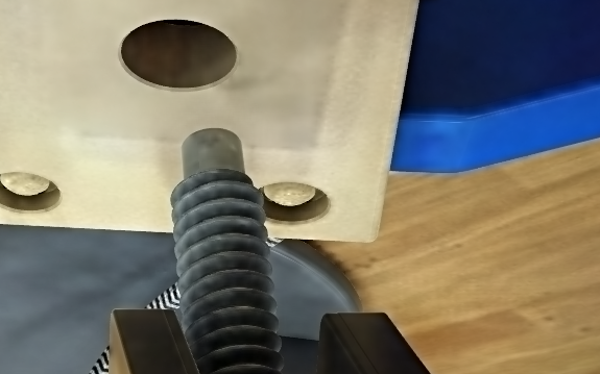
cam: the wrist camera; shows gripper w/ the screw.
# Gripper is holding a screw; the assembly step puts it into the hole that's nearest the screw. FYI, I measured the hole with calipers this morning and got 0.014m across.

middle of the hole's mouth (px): (178, 56)
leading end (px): (210, 143)
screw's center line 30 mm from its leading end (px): (233, 360)
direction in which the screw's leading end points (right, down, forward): [-0.02, -0.85, 0.53]
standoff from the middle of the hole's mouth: 8.2 mm
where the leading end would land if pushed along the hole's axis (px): (214, 89)
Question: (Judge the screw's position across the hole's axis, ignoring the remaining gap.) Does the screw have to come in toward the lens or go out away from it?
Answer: in
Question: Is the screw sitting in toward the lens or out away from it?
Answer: out
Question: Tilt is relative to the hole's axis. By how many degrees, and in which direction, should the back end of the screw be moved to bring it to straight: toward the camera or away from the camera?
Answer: 2°, away from the camera
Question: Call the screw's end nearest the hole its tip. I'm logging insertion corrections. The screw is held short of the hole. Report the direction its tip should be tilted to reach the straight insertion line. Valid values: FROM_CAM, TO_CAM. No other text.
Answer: TO_CAM
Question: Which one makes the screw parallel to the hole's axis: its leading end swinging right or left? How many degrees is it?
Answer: right, 8 degrees
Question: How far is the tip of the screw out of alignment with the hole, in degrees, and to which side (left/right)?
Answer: 8 degrees, left
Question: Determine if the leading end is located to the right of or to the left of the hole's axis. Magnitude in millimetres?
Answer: right, 4.7 mm
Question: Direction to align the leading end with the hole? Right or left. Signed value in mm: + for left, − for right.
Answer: 4.7
